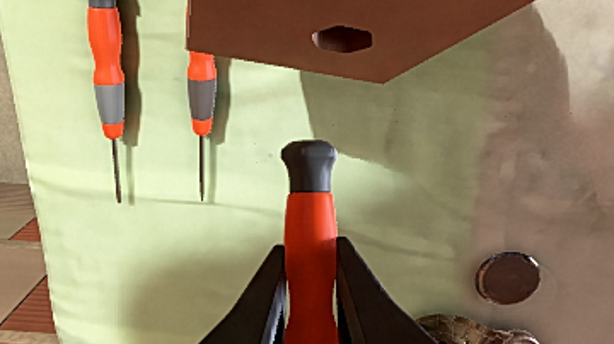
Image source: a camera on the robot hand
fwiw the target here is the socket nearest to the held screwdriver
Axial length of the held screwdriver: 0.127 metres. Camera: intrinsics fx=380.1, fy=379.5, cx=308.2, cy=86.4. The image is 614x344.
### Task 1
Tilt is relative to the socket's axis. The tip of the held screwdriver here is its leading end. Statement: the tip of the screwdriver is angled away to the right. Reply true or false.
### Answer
false
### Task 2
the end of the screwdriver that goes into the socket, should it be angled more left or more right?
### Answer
right
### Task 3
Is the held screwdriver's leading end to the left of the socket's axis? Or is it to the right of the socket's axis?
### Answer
Left
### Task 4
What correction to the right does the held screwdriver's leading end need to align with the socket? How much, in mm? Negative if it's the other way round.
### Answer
+8.3
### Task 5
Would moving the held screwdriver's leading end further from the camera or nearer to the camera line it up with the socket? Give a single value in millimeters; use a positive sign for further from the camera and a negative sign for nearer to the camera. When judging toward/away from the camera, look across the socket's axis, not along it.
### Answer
-9.9
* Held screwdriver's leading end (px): [309, 141]
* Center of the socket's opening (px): [342, 40]
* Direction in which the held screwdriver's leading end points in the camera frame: [-0.01, -0.96, 0.29]
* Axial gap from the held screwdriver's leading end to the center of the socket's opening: 28.8 mm
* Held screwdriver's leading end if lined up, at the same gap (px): [338, 137]
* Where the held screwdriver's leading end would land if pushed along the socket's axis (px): [314, 52]
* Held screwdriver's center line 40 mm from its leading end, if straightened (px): [299, 291]
